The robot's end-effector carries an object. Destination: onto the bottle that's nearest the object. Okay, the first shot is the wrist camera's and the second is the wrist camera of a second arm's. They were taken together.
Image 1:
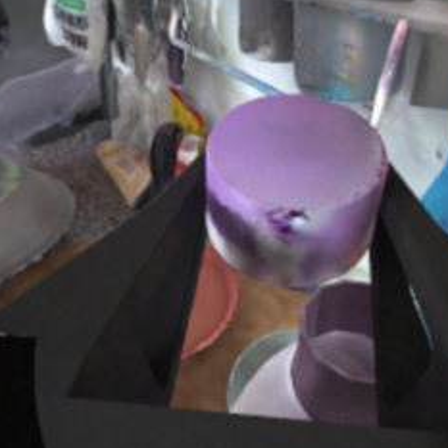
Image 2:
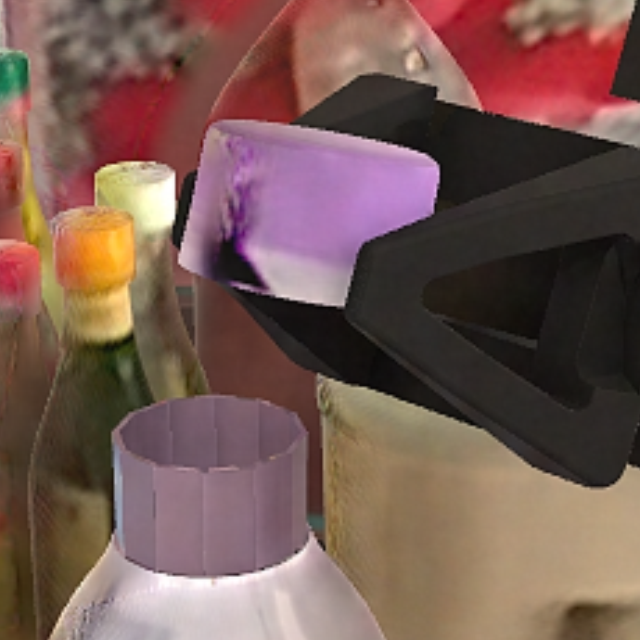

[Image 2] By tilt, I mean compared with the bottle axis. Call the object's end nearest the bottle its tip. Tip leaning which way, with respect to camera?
Toward the camera.
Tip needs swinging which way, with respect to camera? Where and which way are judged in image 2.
Away from the camera.
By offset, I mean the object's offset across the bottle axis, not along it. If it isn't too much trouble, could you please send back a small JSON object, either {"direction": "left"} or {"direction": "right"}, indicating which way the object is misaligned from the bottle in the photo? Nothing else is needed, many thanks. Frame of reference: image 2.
{"direction": "right"}
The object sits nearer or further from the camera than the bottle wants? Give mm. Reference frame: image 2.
Nearer, 21 mm.
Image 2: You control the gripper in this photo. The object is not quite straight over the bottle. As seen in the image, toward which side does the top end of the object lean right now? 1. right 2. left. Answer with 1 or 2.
1
